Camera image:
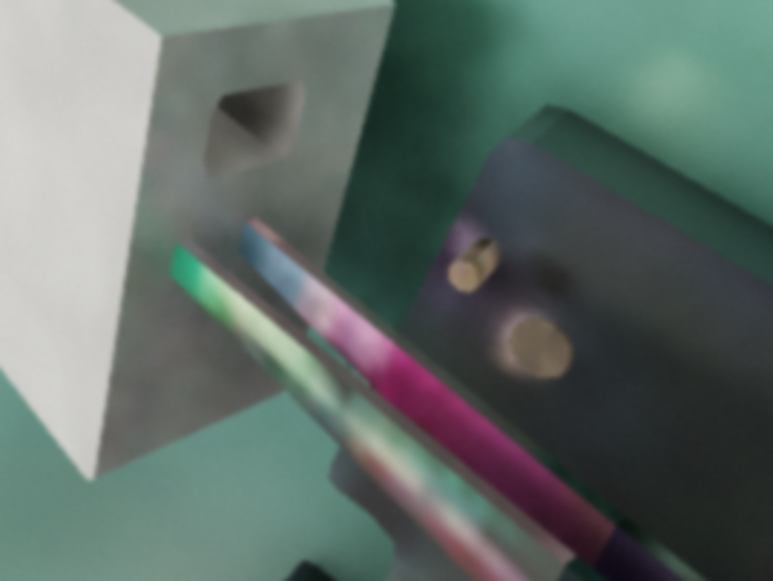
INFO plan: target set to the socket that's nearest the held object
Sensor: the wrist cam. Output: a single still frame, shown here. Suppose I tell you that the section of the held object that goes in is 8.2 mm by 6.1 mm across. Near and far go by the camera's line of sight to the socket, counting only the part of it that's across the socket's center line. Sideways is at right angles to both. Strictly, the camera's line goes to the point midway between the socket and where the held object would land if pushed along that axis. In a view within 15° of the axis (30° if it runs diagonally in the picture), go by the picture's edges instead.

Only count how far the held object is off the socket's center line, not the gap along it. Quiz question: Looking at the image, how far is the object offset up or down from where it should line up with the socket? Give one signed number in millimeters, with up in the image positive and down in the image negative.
-9.3 mm

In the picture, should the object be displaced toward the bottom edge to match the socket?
No
